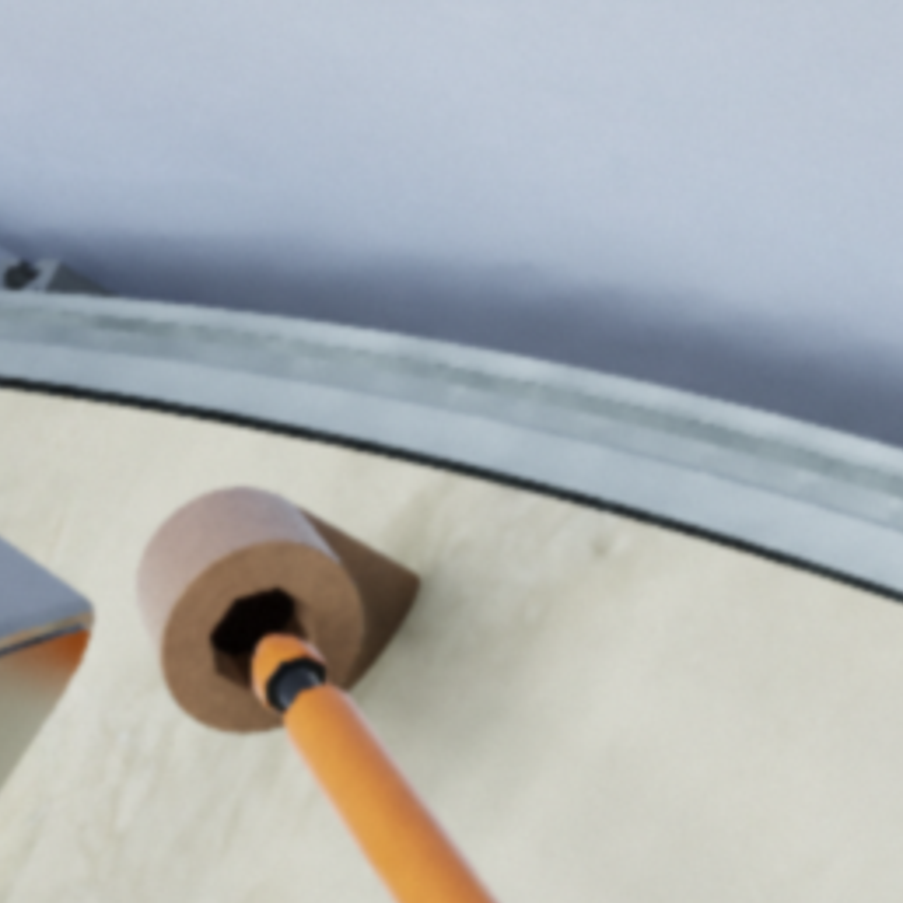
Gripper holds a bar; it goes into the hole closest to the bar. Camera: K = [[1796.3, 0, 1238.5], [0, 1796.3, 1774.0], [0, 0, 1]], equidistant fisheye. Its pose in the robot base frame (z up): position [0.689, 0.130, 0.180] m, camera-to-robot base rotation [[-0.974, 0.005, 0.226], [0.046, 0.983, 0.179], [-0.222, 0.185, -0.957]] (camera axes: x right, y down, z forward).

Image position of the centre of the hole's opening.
(262, 639)

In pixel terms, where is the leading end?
(269, 646)

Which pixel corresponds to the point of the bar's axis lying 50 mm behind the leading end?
(378, 804)

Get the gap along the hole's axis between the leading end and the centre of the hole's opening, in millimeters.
3.9 mm

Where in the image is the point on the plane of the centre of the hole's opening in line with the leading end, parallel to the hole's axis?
(264, 638)

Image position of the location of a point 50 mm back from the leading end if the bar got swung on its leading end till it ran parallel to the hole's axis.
(336, 764)

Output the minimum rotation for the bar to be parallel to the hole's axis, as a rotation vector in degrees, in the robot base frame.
[8, 6, 2]

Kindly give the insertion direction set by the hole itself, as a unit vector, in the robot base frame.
[0.62, -0.68, -0.38]

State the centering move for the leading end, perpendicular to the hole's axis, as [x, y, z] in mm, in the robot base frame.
[0.2, 0.1, 0.2]

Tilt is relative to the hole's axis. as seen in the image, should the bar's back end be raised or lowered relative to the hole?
it should be raised.

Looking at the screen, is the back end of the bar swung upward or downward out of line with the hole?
downward
